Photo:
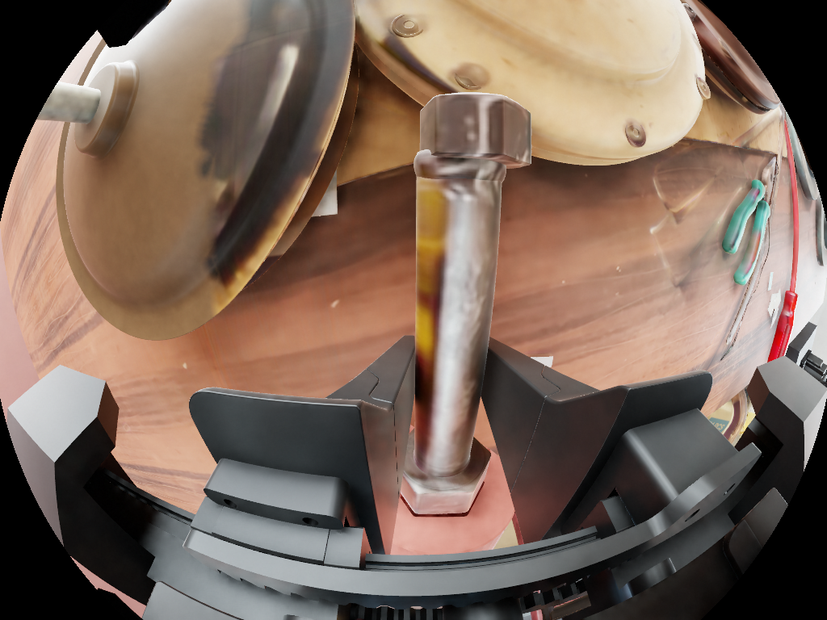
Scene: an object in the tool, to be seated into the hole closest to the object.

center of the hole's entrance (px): [438, 483]
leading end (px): [439, 480]
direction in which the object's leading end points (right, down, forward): [0.00, 0.93, 0.37]
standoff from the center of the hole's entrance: 2 mm
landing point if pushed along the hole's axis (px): [438, 483]
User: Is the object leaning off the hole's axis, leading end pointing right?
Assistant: yes
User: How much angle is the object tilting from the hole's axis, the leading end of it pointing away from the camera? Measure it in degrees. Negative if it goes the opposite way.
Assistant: 4
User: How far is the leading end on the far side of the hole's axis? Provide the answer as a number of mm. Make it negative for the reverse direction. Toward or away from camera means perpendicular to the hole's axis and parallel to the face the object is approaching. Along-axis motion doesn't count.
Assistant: 0
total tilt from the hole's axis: 5 deg
